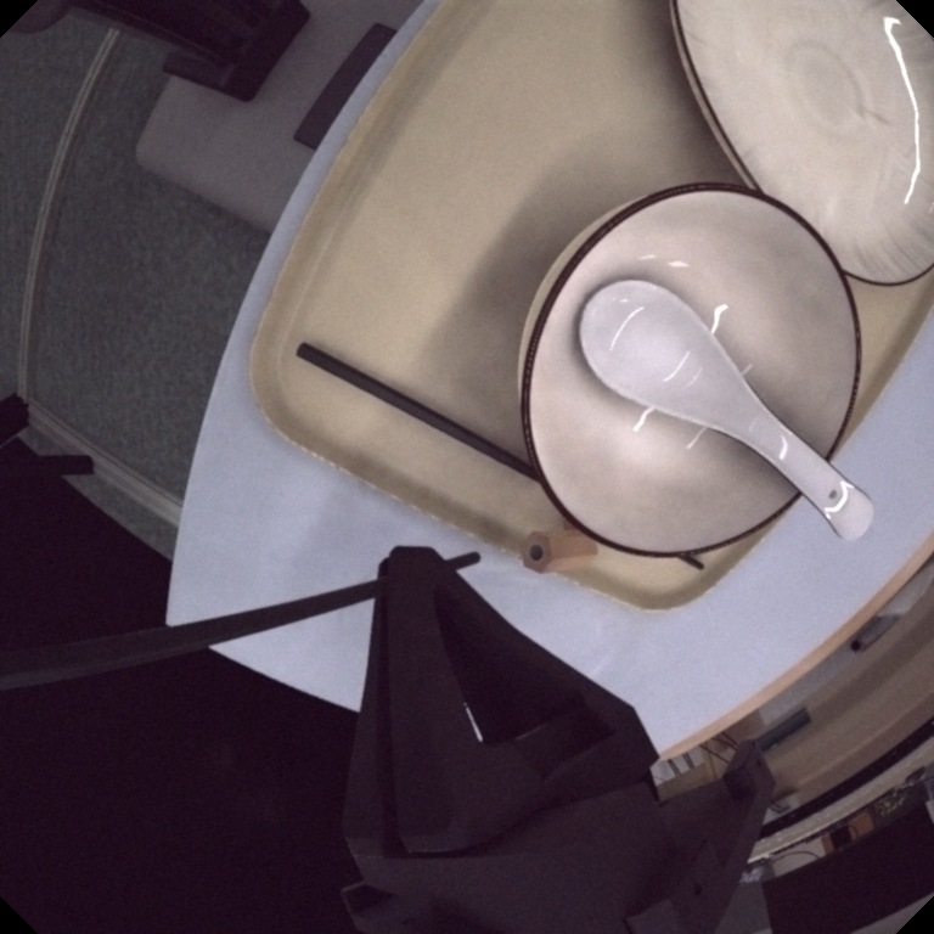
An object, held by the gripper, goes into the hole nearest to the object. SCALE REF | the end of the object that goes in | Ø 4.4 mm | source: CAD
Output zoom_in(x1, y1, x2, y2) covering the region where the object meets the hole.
zoom_in(420, 490, 550, 620)
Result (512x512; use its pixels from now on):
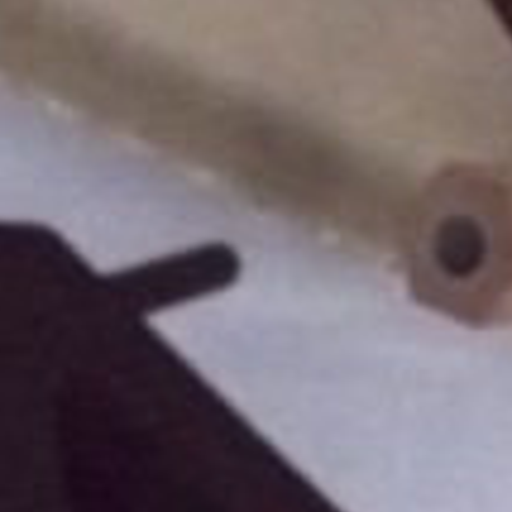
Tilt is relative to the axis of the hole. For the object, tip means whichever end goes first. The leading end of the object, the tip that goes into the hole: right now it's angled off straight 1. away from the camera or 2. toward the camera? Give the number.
1
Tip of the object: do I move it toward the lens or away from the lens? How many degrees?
Toward the lens, 7.1°
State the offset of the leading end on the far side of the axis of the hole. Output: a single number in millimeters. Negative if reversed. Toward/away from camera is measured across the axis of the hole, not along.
0
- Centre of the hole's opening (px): [459, 246]
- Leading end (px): [226, 262]
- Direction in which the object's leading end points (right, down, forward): [0.60, -0.03, 0.80]
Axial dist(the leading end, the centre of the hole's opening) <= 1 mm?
No
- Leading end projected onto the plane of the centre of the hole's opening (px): [458, 245]
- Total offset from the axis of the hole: 0 mm
